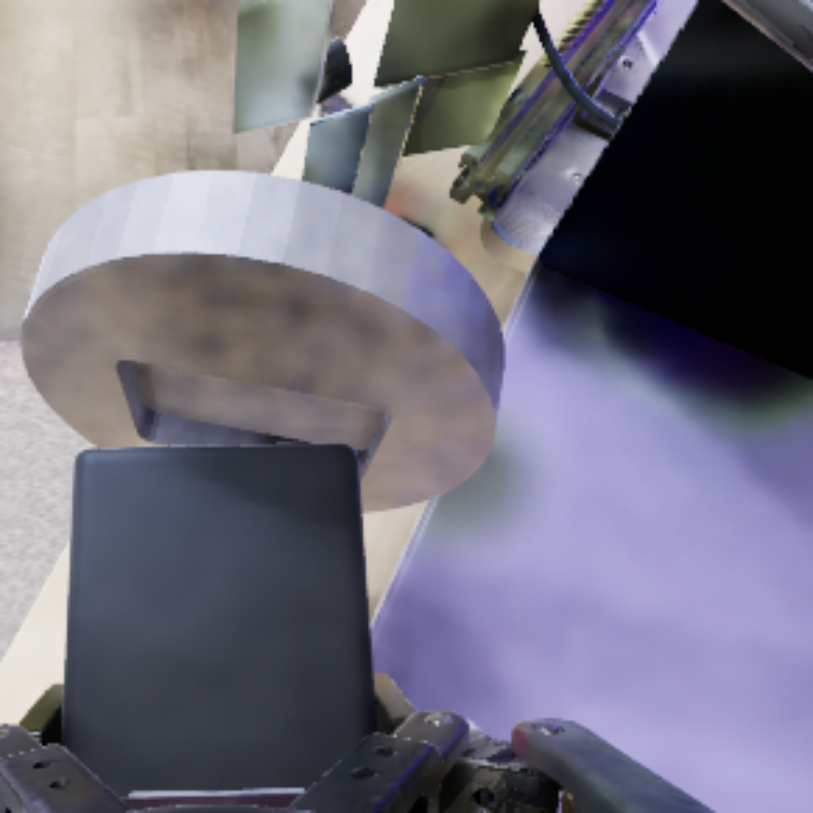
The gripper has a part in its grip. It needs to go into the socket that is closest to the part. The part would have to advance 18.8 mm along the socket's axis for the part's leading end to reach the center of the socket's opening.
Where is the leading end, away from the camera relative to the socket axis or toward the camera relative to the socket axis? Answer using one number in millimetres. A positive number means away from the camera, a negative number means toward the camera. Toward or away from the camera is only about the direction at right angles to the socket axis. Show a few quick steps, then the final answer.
Leading end at [217, 477], socket at [250, 427]
Gap along the axis ≈ 18.8 mm
Pushed straight in, it lands at [231, 419]
Its miss has a component of 3.1 px toward the camera
Scale that way ≈ 1.57 px/mm
Offset = 3.1 / 1.57 = 2.0 mm
Answer: -2.0
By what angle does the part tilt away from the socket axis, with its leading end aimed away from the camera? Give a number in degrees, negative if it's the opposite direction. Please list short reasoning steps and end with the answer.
If it were straight, the part would be seen about 68° from end-on
It's seen about 65° from end-on
Its tail end leans 68 - 65 = 3° toward the camera, so its leading end points away from the camera
Answer: 3
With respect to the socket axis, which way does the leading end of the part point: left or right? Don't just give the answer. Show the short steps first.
Leading end at [217, 477]
50 mm back along its center line: [219, 645]
If it were straight, that would be at [179, 643]
The difference has a component of 39.6 px right
At about 3.62 px/mm, that's 39.6 / 3.62 = 10.9 mm
Its tail end leans asin(10.9 / 50) = 13° that way, so its leading end points left
Answer: left
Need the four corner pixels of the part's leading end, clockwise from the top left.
[76, 443], [354, 437], [330, 504], [109, 509]
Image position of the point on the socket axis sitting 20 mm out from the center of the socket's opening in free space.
[237, 488]
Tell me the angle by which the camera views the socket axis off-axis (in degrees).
63
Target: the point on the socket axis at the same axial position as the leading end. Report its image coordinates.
[238, 485]
